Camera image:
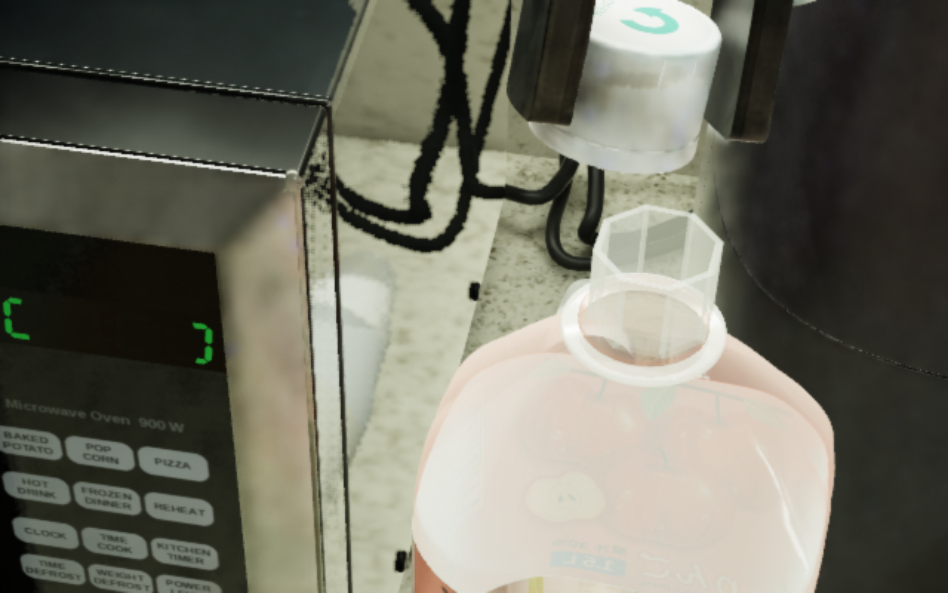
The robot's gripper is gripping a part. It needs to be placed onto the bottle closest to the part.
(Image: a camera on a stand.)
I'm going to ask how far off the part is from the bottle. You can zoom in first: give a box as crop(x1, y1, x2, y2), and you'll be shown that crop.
crop(400, 0, 800, 400)
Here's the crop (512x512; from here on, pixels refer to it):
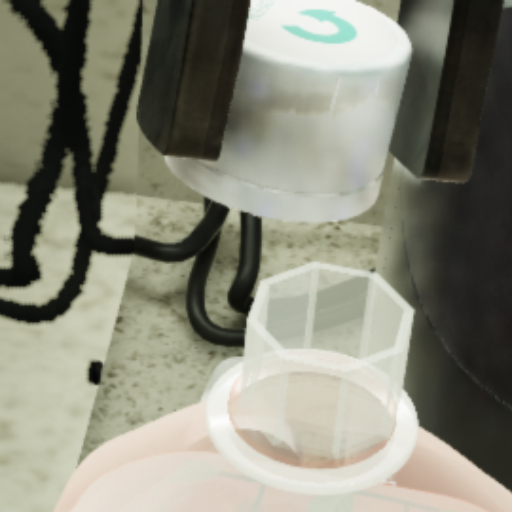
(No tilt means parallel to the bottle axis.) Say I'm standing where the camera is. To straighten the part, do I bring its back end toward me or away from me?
Toward
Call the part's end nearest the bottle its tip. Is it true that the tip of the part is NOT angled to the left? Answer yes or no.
no
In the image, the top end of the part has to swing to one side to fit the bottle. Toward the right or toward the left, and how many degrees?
Toward the left, 7°
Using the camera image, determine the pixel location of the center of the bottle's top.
(331, 315)
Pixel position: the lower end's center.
(270, 171)
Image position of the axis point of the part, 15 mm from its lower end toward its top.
(293, 75)
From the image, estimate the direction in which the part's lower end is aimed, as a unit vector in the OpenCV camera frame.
[-0.17, 0.84, 0.52]
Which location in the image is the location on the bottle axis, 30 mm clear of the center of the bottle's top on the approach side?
(351, 153)
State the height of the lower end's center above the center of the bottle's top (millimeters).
26.1
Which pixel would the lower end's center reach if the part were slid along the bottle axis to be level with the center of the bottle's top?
(257, 312)
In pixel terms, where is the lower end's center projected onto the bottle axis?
(348, 175)
